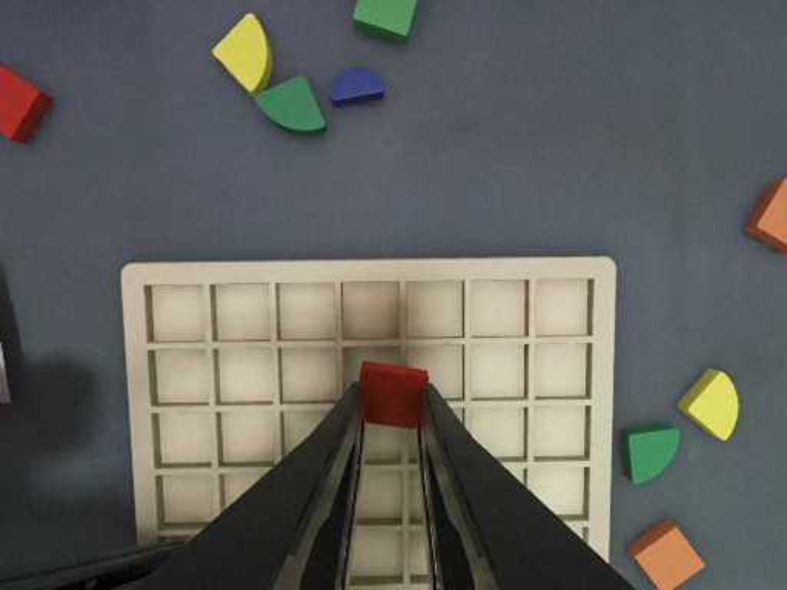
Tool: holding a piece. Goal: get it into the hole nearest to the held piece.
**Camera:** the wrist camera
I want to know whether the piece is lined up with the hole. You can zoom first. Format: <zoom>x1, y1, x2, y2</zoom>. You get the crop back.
<zoom>310, 310, 470, 470</zoom>
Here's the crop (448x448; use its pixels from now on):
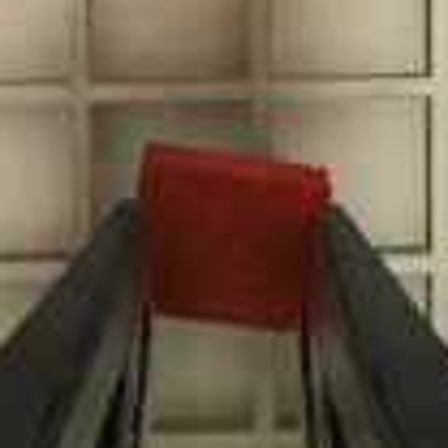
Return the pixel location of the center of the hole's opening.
(172, 180)
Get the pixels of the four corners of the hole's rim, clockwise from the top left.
(89, 102), (251, 99), (253, 258), (93, 260)
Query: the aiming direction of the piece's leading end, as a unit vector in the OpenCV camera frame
[0.00, -0.33, 0.94]
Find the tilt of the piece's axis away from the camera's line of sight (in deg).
41
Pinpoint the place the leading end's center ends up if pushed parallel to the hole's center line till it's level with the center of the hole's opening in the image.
(223, 183)
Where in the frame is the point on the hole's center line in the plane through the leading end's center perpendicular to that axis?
(162, 223)
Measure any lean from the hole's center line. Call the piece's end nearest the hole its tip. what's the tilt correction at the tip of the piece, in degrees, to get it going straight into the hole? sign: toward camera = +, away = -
-17°
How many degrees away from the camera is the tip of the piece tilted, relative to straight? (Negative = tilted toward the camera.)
-17°
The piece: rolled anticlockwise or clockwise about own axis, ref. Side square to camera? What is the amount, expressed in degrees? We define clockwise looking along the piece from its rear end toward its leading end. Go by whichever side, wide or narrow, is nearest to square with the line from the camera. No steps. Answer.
9 deg clockwise
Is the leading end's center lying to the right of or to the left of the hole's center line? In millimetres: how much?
8.4 mm right
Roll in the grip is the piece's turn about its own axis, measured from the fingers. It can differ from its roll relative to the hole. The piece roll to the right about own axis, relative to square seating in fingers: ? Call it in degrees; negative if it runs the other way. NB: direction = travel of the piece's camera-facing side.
+10
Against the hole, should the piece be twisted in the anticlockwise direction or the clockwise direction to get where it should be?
anticlockwise
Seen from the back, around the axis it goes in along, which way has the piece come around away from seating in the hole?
Clockwise
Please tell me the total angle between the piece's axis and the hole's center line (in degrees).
17
